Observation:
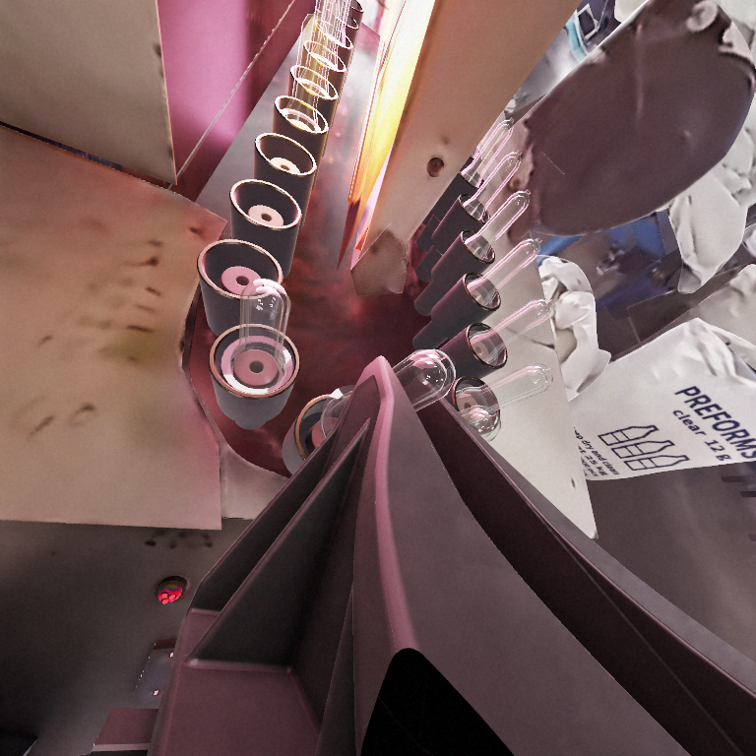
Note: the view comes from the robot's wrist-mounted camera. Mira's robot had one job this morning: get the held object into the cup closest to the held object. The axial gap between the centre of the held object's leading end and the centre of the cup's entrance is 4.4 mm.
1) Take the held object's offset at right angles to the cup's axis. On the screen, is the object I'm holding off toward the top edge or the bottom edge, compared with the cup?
top

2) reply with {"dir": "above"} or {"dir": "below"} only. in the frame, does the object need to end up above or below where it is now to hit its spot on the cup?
{"dir": "below"}

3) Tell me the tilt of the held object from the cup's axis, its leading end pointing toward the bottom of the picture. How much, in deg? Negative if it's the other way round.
1.4

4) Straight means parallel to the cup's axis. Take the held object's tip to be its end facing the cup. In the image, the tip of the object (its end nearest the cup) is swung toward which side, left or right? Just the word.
left
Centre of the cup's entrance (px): (336, 432)
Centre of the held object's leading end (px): (345, 427)
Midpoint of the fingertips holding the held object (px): (394, 372)
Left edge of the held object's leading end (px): (319, 423)
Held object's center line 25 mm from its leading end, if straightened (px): (365, 411)
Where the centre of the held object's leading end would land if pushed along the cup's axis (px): (342, 429)
